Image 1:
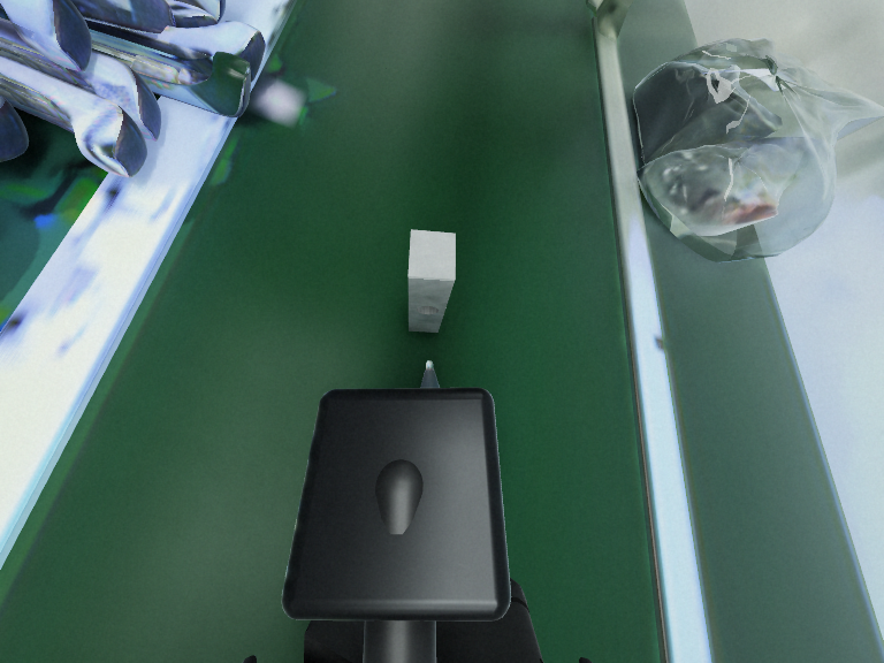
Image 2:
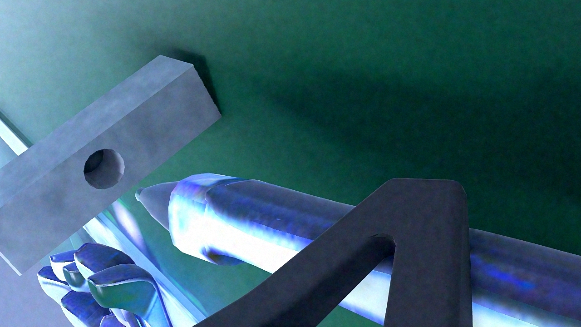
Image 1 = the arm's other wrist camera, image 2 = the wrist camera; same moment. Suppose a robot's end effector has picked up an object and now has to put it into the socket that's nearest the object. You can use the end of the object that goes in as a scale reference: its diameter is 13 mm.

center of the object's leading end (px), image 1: (429, 361)
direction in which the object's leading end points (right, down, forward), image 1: [-0.02, -0.99, 0.15]
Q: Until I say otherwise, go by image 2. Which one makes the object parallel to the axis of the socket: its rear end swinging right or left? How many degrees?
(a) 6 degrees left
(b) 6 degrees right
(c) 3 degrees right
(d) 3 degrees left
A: a
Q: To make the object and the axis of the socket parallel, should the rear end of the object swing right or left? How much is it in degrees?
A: left, 6 degrees
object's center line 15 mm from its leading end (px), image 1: (429, 386)
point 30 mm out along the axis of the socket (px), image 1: (425, 355)
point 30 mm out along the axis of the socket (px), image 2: (140, 194)
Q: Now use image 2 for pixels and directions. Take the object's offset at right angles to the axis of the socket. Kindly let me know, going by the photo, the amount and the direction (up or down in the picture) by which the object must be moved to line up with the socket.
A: Down, 2 mm
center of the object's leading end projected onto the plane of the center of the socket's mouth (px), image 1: (431, 310)
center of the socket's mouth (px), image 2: (104, 169)
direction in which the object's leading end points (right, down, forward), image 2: [-0.66, -0.12, 0.74]
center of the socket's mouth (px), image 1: (427, 310)
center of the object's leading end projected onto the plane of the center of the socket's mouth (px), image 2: (99, 165)
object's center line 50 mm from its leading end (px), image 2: (239, 225)
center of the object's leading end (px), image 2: (139, 193)
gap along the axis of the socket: 33 mm
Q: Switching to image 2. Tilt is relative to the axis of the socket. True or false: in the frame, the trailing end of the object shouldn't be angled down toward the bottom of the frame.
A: False
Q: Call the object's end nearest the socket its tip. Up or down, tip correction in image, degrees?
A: Up 7°
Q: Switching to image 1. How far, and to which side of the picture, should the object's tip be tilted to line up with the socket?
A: 3° to the right
